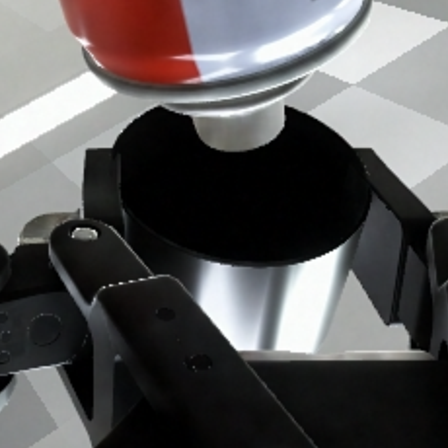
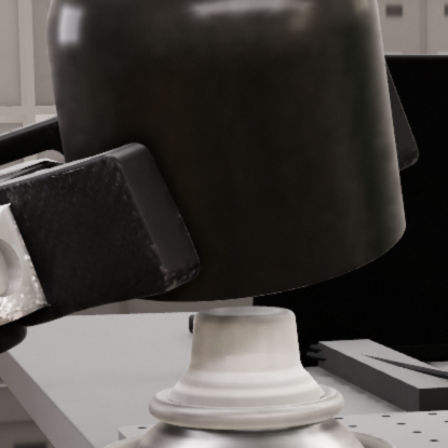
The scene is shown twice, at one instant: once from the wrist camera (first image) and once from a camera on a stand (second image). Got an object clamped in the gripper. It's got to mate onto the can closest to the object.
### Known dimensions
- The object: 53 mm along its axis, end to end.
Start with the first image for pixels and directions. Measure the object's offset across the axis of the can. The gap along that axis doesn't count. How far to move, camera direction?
2.2 mm toward the camera.
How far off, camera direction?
2.2 mm too far from the camera.
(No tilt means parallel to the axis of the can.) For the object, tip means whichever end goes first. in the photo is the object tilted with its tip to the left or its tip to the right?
right
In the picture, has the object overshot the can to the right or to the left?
It has overshot to the left.
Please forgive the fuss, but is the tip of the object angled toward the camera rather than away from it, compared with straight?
Yes
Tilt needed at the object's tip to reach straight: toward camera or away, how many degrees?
Away, 3°
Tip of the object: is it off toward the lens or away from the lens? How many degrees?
Toward the lens, 3°
